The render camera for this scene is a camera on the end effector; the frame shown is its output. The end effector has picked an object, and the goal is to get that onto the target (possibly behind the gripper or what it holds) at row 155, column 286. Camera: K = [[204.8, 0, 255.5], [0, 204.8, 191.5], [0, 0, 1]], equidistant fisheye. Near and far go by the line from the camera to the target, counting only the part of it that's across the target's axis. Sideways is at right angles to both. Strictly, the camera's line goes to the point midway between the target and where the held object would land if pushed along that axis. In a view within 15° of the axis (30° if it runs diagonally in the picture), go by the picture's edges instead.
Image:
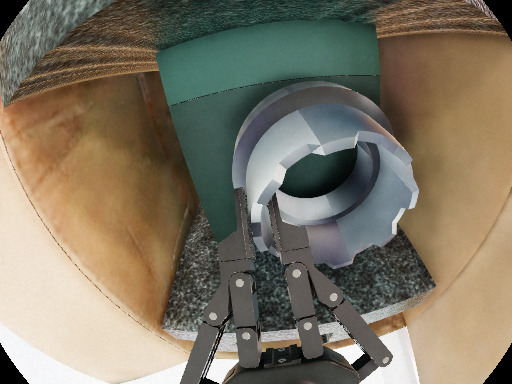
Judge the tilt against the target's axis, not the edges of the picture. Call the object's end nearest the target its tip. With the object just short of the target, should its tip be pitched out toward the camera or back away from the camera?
Back away from the camera

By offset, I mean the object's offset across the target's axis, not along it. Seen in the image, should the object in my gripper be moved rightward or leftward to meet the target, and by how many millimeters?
Leftward, 17.5 mm
